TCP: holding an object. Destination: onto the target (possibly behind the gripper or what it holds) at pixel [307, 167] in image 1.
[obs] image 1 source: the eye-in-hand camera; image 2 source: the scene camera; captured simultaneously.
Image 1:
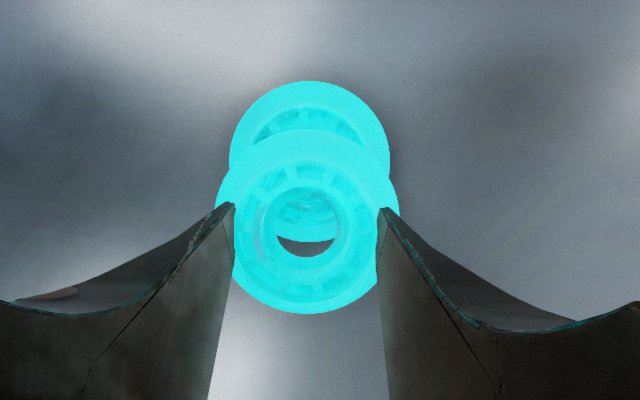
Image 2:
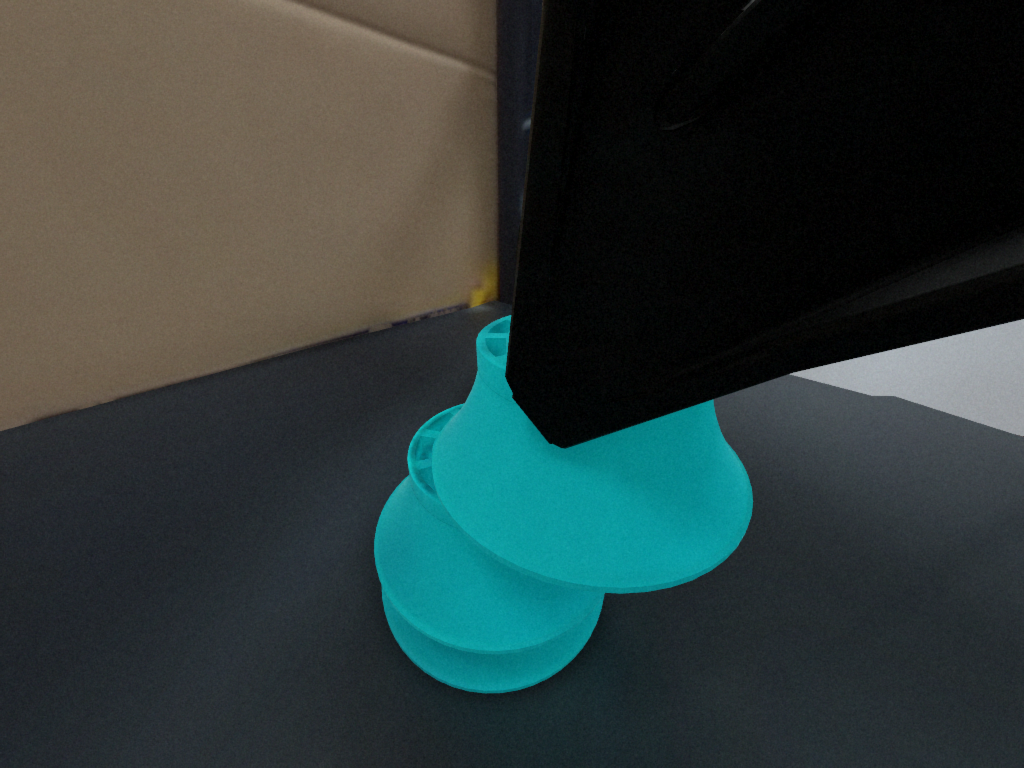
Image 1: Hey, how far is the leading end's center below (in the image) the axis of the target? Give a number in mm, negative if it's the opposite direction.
+18.5
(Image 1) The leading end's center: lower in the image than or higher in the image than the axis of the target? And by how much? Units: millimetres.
lower, 18.5 mm
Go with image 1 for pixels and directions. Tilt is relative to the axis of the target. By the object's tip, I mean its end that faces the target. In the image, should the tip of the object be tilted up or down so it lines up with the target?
up
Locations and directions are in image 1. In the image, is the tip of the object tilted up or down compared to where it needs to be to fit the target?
down
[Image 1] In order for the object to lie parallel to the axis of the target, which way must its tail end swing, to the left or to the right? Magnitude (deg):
0°
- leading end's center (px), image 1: (306, 222)
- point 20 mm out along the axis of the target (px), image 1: (306, 171)
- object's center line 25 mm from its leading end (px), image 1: (304, 232)
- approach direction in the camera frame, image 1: [0.00, -0.13, 0.99]
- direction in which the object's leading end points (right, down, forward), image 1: [0.00, -0.08, 1.00]
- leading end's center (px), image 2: (580, 448)
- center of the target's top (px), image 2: (499, 444)
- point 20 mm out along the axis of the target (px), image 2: (501, 368)
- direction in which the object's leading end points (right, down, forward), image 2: [0.01, 0.89, 0.46]
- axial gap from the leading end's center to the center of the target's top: 4.2 mm
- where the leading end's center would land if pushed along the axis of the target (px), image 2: (577, 462)
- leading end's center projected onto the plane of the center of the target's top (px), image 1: (307, 220)
